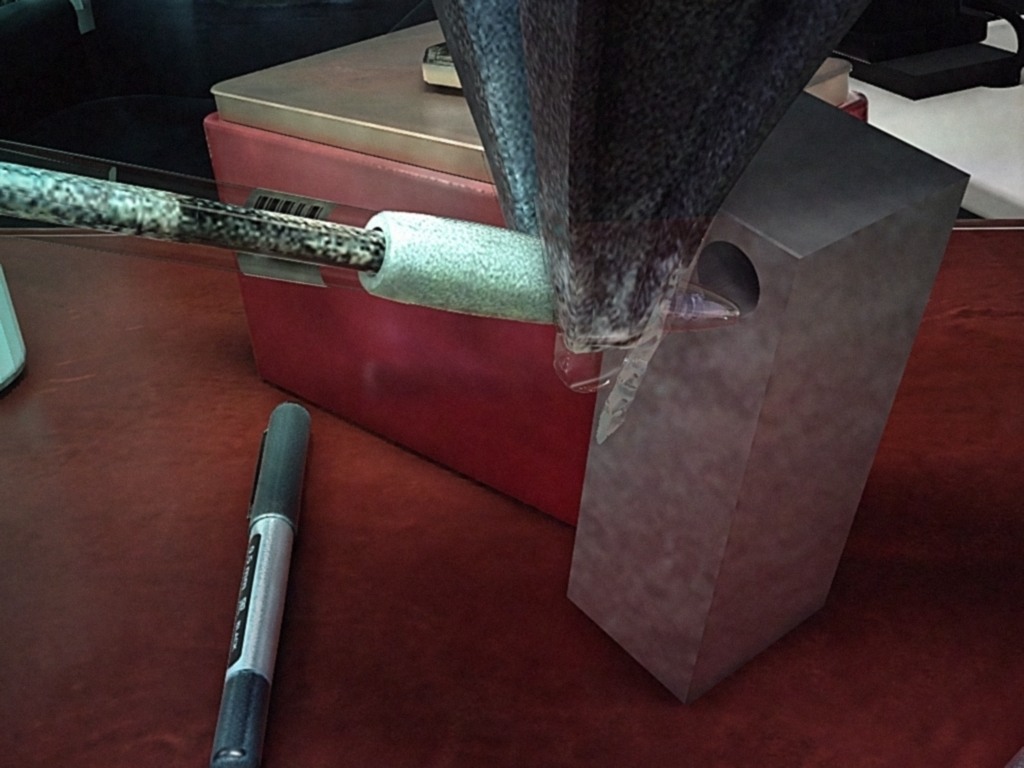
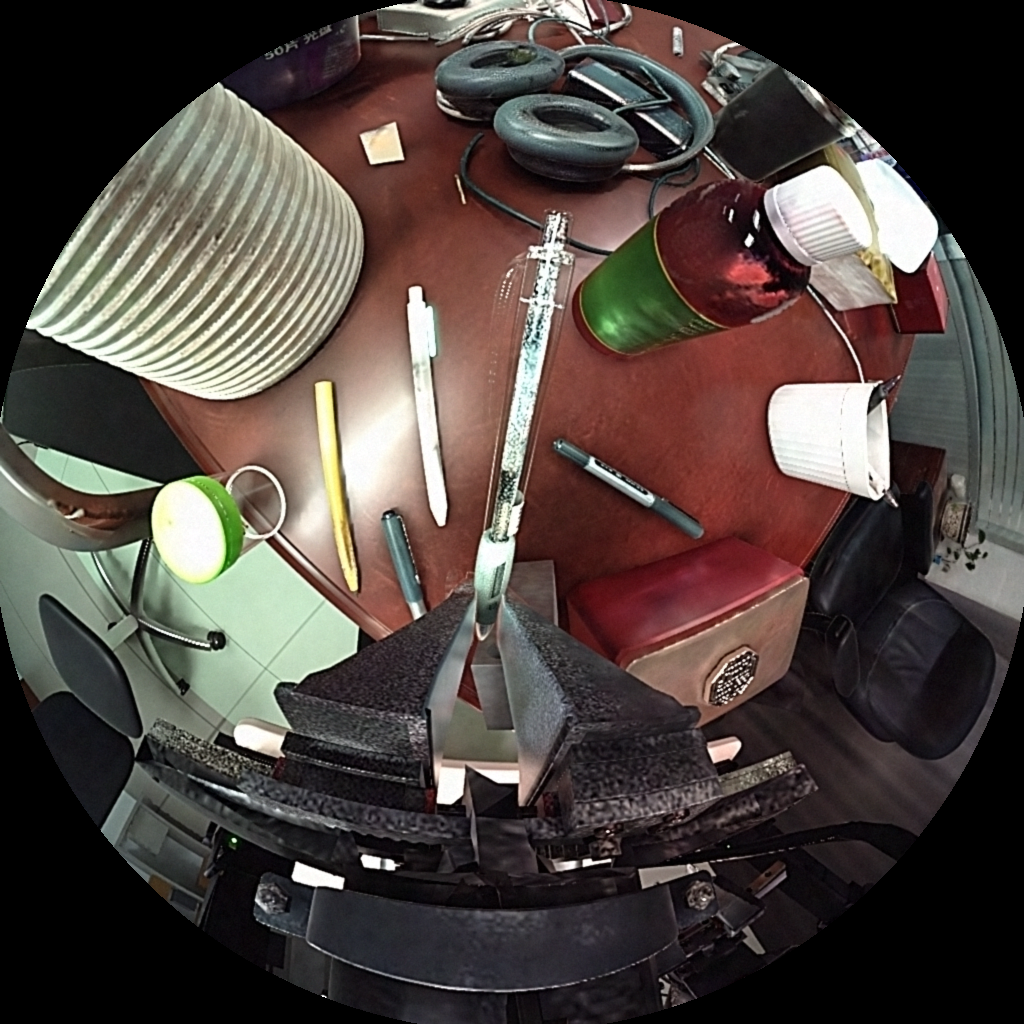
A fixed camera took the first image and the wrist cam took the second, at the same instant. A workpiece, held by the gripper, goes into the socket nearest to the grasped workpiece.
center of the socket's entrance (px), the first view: (727, 279)
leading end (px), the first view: (733, 313)
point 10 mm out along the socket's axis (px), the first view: (680, 302)
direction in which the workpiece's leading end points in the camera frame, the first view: [0.84, 0.10, 0.53]
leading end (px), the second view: (480, 638)
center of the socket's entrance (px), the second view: (501, 649)
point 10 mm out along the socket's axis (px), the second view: (497, 630)
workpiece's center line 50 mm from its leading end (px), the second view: (496, 551)
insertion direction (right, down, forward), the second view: [0.12, 0.96, 0.26]
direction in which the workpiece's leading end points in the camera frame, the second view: [-0.16, 0.78, 0.60]
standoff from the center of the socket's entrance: 6.9 mm
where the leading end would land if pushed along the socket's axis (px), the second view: (483, 651)
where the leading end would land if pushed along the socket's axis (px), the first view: (766, 297)
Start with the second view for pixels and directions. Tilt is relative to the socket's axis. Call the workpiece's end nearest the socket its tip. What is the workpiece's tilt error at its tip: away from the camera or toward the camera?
The tip is off by 25° away from the camera.
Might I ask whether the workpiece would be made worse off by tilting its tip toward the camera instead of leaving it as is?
No
